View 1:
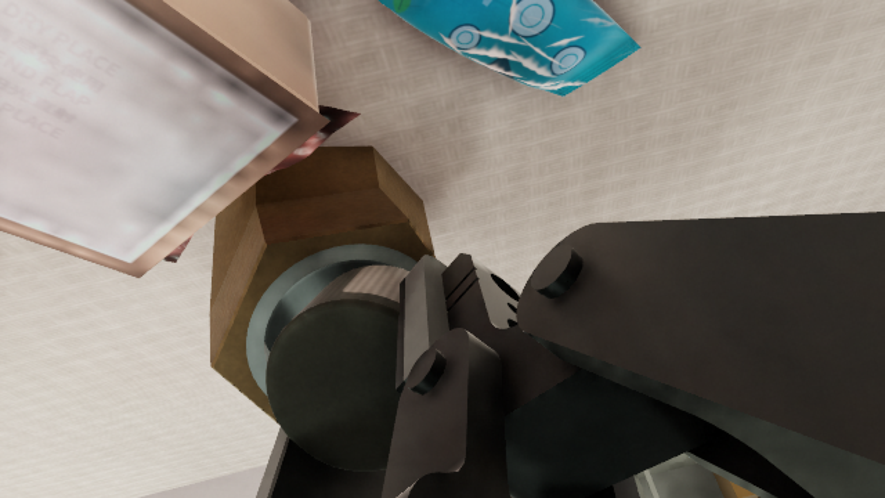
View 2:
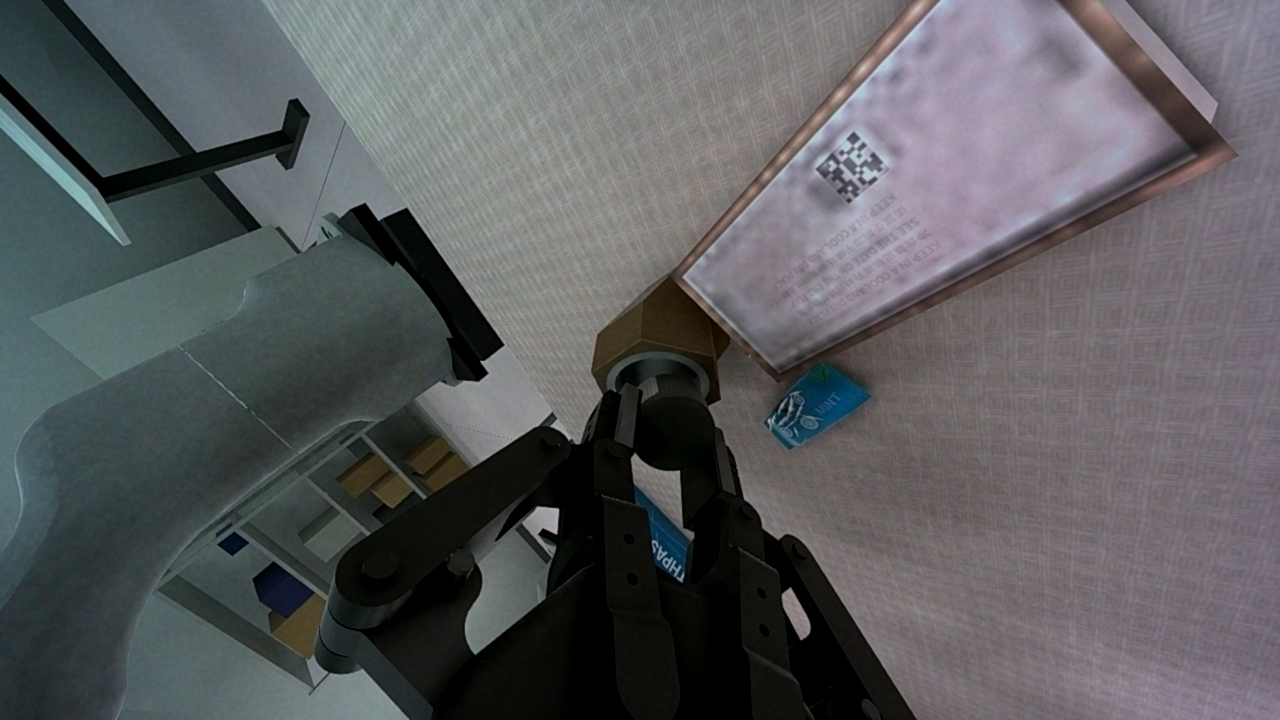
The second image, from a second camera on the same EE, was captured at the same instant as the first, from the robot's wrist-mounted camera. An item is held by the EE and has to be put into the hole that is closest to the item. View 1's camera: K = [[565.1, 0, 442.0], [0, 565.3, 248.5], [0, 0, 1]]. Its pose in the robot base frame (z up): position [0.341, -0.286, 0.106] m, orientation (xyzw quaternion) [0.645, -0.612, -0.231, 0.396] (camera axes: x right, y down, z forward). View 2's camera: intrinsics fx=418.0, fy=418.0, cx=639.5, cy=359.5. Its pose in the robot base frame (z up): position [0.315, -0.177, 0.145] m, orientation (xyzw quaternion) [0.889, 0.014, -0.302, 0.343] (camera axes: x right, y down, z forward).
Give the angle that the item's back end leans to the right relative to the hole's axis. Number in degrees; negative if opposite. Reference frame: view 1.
-21.6
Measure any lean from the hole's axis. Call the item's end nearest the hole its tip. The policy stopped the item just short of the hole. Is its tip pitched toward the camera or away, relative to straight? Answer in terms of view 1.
Its tip is pitched away from the camera.
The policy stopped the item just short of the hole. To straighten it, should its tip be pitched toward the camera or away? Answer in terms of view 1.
Its tip should be pitched toward the camera.
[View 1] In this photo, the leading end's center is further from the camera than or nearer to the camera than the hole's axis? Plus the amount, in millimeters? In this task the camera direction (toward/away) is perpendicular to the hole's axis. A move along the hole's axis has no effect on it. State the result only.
nearer, 1.2 mm
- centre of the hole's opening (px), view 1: (351, 336)
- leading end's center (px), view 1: (383, 337)
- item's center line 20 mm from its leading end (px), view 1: (358, 382)
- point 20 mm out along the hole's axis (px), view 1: (376, 393)
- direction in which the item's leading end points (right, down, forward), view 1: [0.10, -0.23, 0.97]
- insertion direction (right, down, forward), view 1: [-0.36, -0.38, 0.85]
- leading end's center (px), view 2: (666, 407)
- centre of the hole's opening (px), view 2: (657, 387)
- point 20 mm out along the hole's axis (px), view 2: (656, 428)
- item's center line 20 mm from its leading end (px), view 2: (672, 431)
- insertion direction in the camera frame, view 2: [0.05, -0.73, 0.68]
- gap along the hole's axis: 7.3 mm
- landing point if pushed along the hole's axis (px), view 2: (667, 393)
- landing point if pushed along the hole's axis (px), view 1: (374, 320)
